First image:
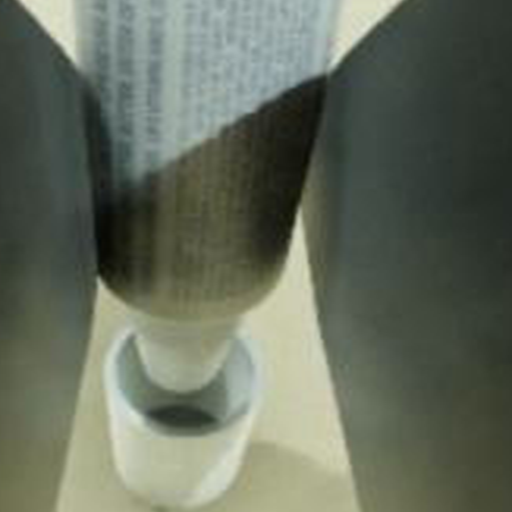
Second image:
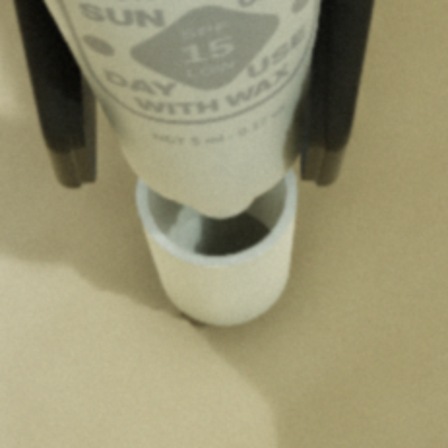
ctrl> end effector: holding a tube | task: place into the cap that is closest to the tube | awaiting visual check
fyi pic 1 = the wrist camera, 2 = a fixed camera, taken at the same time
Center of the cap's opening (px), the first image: [185, 369]
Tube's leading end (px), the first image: [180, 365]
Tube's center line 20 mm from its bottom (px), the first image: [194, 214]
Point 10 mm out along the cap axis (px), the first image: [191, 308]
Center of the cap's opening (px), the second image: [216, 191]
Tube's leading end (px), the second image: [221, 185]
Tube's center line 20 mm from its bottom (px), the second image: [207, 98]
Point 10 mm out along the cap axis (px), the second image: [210, 144]
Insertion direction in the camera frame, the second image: [-0.01, 0.35, 0.94]
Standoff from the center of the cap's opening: 0.9 mm
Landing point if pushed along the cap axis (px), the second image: [221, 189]
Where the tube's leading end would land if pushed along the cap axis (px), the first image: [180, 370]
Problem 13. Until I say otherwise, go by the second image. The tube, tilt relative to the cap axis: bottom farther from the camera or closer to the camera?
Farther
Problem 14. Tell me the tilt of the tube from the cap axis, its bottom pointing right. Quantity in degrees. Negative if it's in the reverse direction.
1
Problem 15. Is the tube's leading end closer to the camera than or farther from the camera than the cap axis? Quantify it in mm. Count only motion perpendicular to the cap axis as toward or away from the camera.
0.2 mm farther
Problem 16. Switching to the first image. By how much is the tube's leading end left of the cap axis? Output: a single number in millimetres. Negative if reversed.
0.4
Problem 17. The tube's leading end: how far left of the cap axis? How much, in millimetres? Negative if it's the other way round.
0.4
